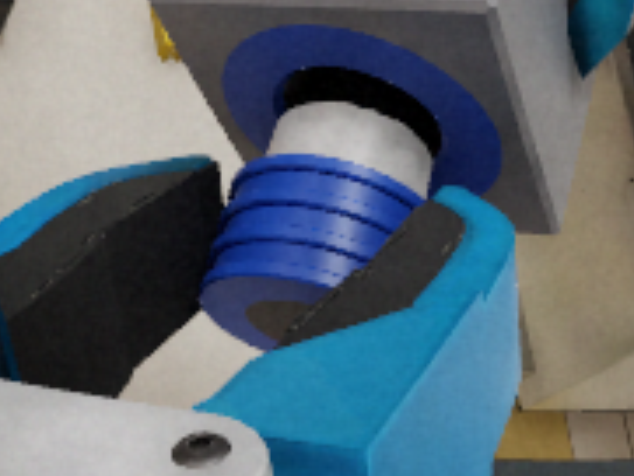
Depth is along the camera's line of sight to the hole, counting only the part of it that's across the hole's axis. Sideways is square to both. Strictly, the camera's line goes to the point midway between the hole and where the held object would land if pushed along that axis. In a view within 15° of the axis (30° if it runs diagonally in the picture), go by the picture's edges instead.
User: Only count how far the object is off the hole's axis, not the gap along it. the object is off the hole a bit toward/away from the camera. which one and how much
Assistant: away, 3.9 mm

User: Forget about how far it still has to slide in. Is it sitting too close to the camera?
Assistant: No

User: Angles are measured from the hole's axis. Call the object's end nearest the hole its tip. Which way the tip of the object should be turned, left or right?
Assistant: It should be turned to the right.
